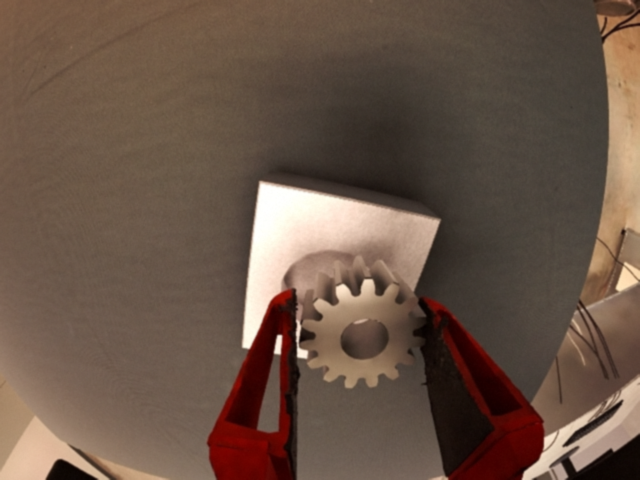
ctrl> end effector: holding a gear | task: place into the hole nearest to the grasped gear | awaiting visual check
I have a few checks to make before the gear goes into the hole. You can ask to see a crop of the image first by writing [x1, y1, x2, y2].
[230, 180, 490, 440]
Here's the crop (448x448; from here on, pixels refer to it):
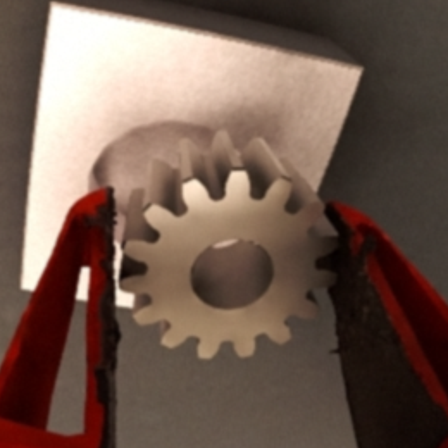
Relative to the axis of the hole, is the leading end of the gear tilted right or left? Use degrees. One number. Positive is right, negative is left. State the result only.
0
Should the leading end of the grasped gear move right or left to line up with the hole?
left
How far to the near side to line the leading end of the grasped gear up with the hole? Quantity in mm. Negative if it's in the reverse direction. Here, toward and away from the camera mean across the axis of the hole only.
-5.6
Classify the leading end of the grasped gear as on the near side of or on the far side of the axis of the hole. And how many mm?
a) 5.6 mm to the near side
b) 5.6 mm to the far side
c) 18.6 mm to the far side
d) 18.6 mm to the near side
a
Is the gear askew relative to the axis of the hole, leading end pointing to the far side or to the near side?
far side
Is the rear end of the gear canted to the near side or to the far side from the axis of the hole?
near side
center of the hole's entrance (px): (169, 194)
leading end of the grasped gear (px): (218, 218)
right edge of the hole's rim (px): (251, 183)
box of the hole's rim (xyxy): [87, 119, 250, 256]
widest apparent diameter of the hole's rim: 163 px
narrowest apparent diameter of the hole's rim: 136 px
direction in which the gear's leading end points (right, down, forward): [0.02, -0.20, 0.98]
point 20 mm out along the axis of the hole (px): (172, 240)
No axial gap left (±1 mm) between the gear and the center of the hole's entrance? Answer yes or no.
no
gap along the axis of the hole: 21.3 mm
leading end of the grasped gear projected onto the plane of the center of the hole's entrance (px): (209, 171)
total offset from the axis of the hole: 12.8 mm
